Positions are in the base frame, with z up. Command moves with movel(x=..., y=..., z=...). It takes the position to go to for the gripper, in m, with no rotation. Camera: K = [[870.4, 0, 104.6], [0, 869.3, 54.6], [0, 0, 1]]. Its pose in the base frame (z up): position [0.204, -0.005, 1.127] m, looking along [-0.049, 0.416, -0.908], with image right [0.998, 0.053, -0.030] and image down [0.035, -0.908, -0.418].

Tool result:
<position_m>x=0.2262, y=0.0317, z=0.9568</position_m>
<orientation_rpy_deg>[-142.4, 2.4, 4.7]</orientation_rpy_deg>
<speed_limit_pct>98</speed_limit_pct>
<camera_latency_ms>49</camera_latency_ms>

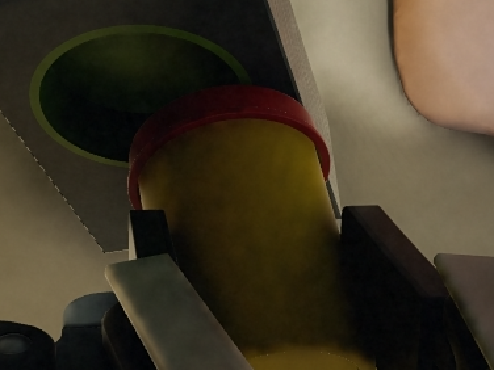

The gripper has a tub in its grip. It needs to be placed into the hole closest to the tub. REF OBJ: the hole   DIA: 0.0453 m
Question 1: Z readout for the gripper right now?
0.9568 m

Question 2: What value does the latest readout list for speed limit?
98%

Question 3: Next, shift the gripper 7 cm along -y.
movel(x=0.2262, y=-0.0383, z=0.9568)

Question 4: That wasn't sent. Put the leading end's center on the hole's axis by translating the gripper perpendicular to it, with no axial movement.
movel(x=0.2079, y=0.0344, z=0.9651)
